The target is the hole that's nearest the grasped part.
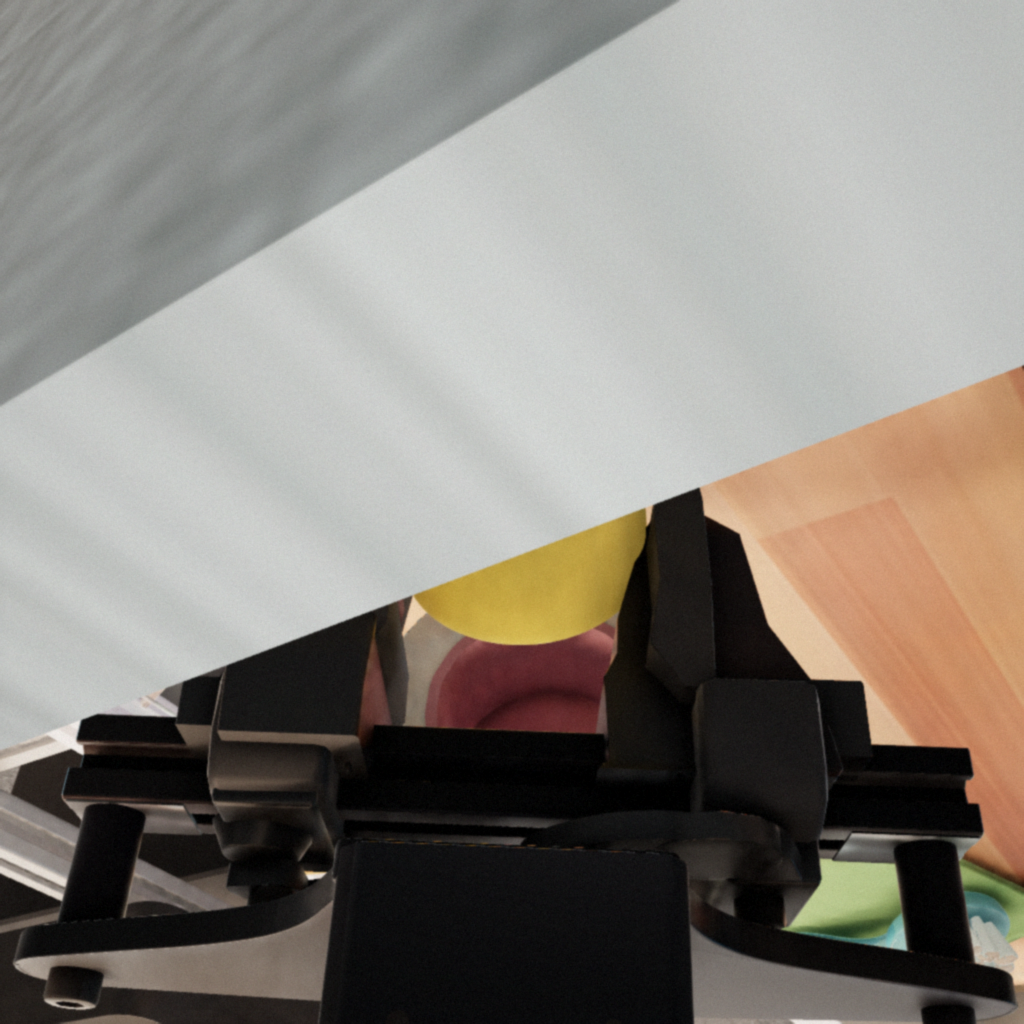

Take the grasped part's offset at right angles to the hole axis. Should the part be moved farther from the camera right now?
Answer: Yes
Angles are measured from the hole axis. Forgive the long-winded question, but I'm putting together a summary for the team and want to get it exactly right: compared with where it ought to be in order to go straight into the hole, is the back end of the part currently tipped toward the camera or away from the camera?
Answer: Away
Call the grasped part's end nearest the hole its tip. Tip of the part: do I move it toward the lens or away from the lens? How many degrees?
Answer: Away from the lens, 10°
